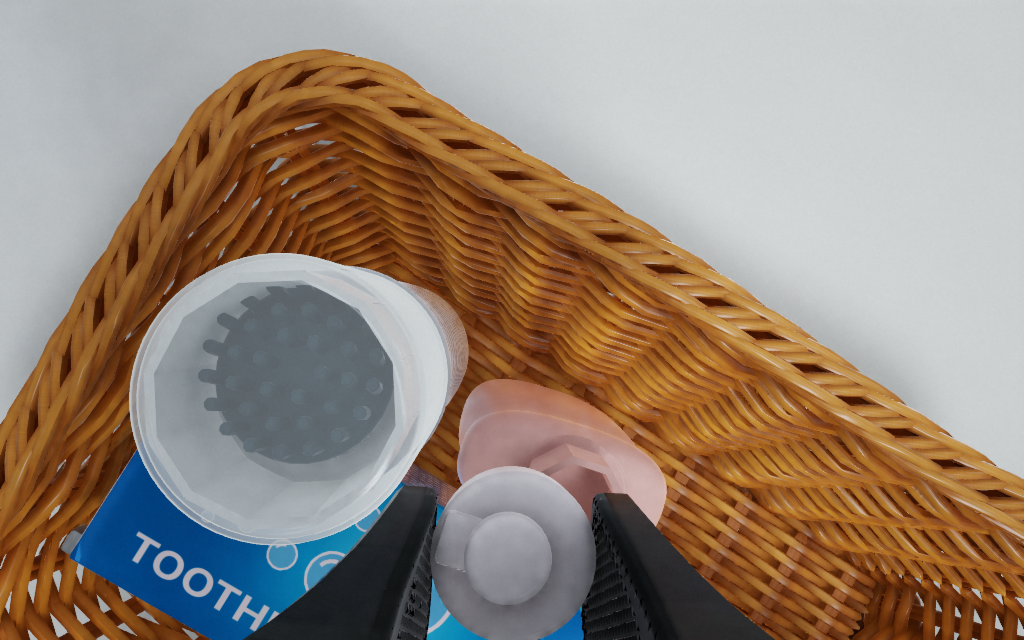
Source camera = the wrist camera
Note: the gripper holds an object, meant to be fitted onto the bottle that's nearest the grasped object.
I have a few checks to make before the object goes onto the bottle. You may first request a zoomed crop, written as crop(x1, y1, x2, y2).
crop(280, 220, 700, 640)
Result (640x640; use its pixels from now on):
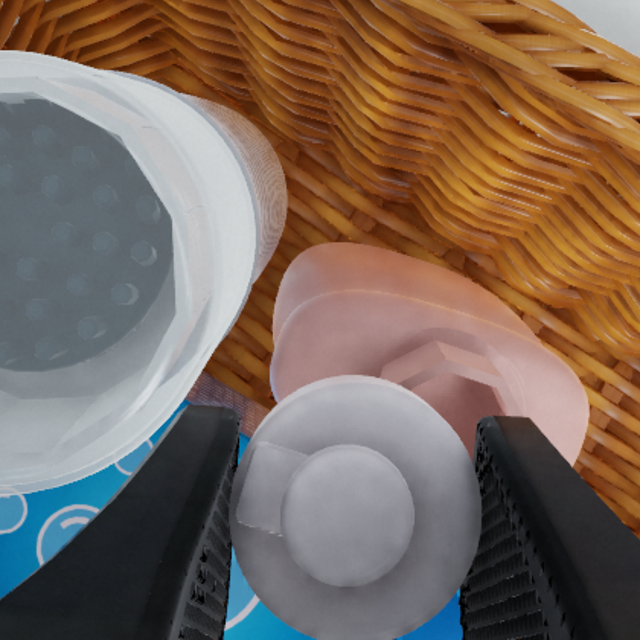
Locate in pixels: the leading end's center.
(352, 489)
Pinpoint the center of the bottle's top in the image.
(451, 441)
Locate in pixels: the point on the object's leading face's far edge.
(383, 603)
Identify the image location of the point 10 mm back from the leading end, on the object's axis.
(354, 505)
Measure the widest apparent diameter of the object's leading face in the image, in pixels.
234
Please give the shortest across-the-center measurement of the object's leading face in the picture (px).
225
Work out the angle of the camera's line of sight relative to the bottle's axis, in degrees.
16.8
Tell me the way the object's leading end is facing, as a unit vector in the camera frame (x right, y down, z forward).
[-0.03, 0.14, 0.99]
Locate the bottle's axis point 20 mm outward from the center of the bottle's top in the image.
(475, 492)
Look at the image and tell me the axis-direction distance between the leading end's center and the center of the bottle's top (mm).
14
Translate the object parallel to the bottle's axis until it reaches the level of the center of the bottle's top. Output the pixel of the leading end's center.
(349, 454)
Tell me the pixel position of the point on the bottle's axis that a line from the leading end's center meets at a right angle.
(467, 474)
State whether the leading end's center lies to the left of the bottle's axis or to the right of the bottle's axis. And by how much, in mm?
13 mm left
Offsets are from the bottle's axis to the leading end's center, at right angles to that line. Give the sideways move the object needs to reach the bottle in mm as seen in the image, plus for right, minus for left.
+13 mm
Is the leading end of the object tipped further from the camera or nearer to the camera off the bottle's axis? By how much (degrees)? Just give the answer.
8.3° further
